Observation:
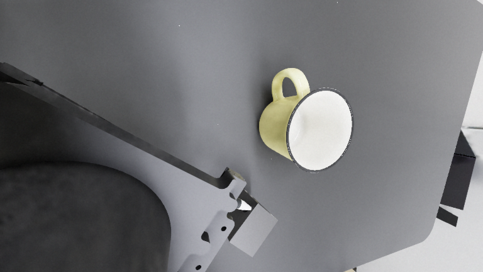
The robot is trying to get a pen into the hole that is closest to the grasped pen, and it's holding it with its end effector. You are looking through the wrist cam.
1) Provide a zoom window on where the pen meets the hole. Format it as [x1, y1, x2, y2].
[190, 140, 290, 240]
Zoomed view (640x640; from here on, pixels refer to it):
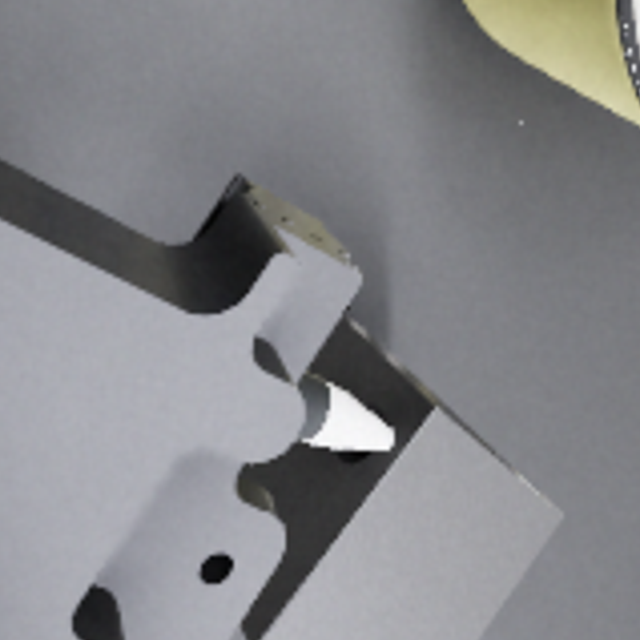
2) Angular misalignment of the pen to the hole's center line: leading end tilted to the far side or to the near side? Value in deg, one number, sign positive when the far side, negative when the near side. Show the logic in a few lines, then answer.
If it were straight, the pen would be seen about 51° from end-on
It's seen about 49° from end-on
Its back end leans 51 - 49 = 2° to the near side, so its leading end points to the far side
=> +2
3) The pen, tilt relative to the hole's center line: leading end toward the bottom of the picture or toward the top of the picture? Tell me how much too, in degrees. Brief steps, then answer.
Leading end at (387, 439)
10 mm back along its center line: (346, 423)
If it were straight, that would be at (351, 410)
The difference has a component of 13.1 px toward the bottom of the picture
At about 5.94 px/mm, that's 13.1 / 5.94 = 2.2 mm
Its back end leans asin(2.2 / 10) = 13° that way, so its leading end points toward the top of the picture
=> 13° up
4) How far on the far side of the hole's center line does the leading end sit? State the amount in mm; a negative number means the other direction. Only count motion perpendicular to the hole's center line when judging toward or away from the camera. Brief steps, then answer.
Leading end at (387, 439), hole at (360, 433)
Gap along the axis ≈ 1.4 mm
Pushed straight in, it lands at (391, 443)
Its miss has a component of 32.5 px to the near side
Scale that way ≈ 3.51 px/mm
Offset = 32.5 / 3.51 = 9.3 mm
=> -9.3
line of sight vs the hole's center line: 52°
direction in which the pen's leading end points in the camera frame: [0.75, 0.50, 0.44]
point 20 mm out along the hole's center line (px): (290, 376)
